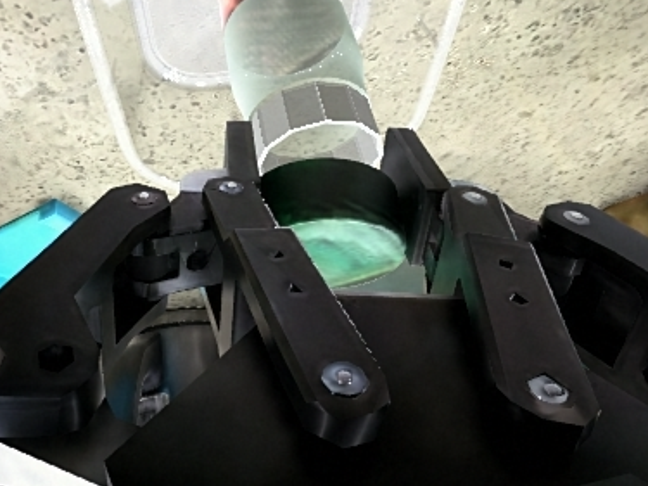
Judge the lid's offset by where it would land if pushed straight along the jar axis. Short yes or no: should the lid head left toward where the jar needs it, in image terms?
No
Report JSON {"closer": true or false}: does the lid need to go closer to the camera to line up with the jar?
{"closer": true}
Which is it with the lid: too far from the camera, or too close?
Too far from the camera, 3 mm.
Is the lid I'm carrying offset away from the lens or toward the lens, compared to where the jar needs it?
It's offset away from the lens.
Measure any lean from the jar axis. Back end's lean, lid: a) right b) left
b
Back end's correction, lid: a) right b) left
a
